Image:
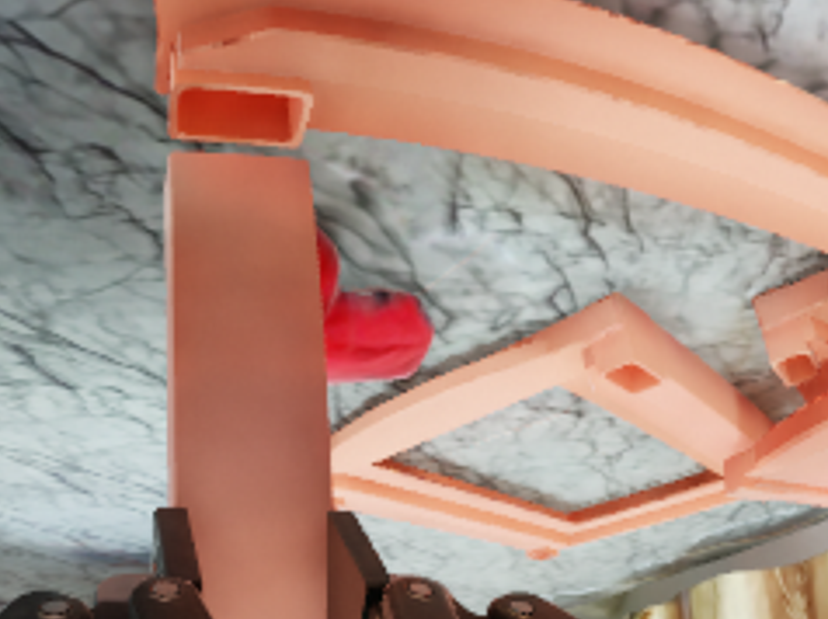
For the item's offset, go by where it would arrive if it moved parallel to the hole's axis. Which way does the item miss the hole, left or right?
left
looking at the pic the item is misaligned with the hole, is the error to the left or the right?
to the left
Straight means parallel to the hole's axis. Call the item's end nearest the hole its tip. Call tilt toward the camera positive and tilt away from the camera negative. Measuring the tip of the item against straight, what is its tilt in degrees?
+9°
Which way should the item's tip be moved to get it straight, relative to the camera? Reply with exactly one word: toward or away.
away
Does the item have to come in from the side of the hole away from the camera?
No
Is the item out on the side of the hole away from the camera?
No
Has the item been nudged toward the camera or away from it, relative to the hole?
Toward it
